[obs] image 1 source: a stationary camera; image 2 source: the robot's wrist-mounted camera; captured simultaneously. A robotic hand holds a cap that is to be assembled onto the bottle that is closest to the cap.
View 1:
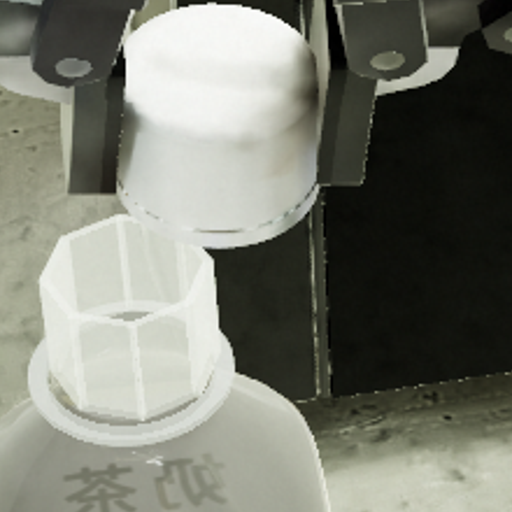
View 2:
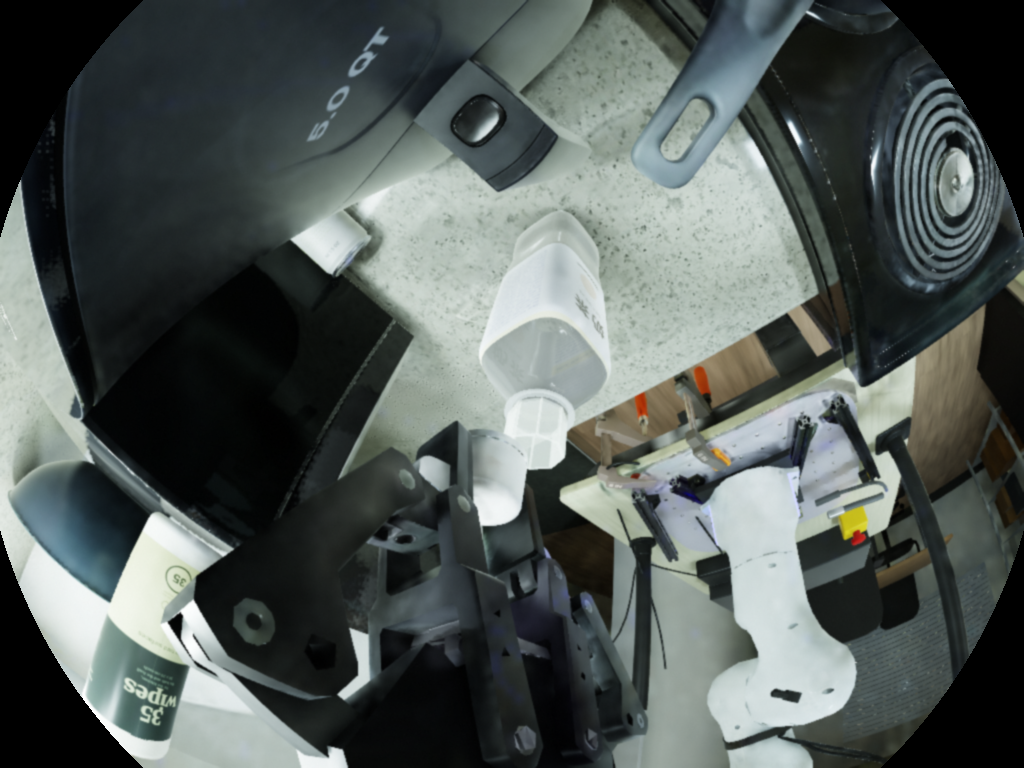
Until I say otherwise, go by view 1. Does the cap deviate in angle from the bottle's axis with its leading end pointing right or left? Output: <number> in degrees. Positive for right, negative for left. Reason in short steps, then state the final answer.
Leading end at [217, 178]
20 mm back along its center line: [216, 78]
If it were straight, that would be at [209, 75]
The difference has a component of 6.4 px right
At about 6.73 px/mm, that's 6.4 / 6.73 = 1.0 mm
Its back end leans asin(1.0 / 20) = 3° that way, so its leading end points left
=> -3

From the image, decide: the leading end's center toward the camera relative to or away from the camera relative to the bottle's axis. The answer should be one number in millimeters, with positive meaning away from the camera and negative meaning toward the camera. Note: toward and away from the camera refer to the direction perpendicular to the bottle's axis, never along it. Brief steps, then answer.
View 1: leading end at [217, 178], bottle at [126, 269]
View 2: leading end at [488, 456], bottle at [532, 452]
Let g be the gap along the axis, d the offset away from view 1's camera, and s the offset to the right in view 1
s ≈ 14.8 mm
In view 1 it looks 12.5 mm out along the axis: 0.75 g + 0.66 d - 0.01 s = 12.5
In view 2 it looks -16.7 mm across the axis (right is positive): -0.76 d - 0.65 s = -16.7
Solving: g = 8.7 mm, d = 9.3 mm
=> 9.3

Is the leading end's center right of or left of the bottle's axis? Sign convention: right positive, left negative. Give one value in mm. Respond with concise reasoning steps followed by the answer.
Leading end at [217, 178], bottle at [126, 269]
Gap along the axis ≈ 8.7 mm
Pushed straight on, it lands at [220, 221]
Its miss has a component of 97.1 px right
Scale that way ≈ 6.55 px/mm
Offset = 97.1 / 6.55 = 14.8 mm
=> 14.8
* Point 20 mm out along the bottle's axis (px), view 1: [117, 168]
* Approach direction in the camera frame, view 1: [0.05, 0.74, 0.67]
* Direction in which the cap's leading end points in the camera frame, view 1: [-0.01, 0.72, 0.70]
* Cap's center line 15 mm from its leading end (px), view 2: [480, 488]
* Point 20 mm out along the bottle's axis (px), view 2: [526, 495]
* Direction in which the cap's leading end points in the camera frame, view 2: [0.15, -0.63, 0.76]
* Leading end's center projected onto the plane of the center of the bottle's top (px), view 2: [492, 438]

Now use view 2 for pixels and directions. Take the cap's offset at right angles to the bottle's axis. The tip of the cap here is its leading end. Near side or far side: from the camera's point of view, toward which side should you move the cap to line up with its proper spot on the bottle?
Far side

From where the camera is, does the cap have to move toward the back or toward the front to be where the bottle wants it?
back
